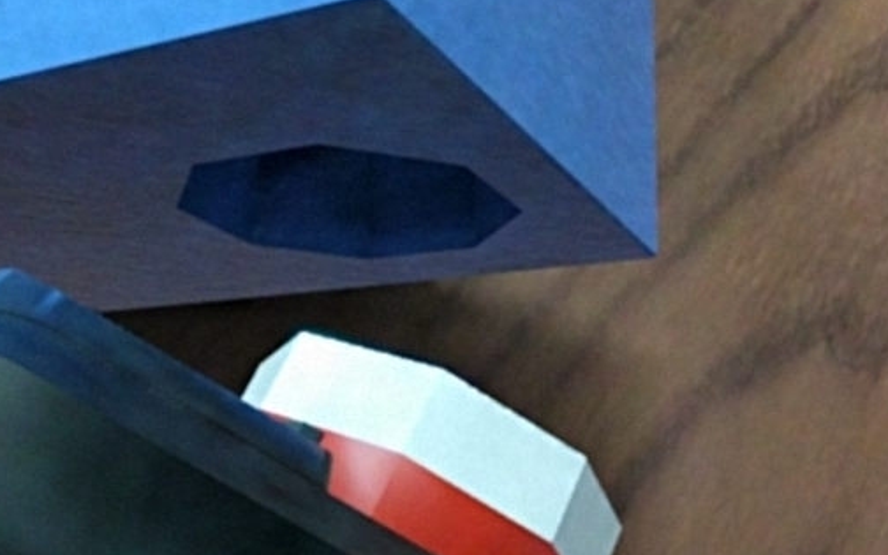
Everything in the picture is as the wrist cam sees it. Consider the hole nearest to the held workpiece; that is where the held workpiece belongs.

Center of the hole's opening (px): (346, 209)
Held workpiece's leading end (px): (436, 441)
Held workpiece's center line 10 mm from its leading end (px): (397, 522)
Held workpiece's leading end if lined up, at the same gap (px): (332, 450)
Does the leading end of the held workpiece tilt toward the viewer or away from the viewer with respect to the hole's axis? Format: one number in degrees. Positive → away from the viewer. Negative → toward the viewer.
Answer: 10
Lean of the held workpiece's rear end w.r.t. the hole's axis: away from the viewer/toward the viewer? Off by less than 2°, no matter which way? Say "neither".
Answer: Toward
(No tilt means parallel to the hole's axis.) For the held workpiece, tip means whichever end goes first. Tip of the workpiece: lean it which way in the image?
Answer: Left
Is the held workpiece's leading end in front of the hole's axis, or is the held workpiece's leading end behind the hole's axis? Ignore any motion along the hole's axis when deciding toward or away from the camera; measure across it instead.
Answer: In front
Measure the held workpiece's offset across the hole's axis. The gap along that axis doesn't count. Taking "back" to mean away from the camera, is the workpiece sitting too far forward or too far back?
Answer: too far forward
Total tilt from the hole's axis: 25°
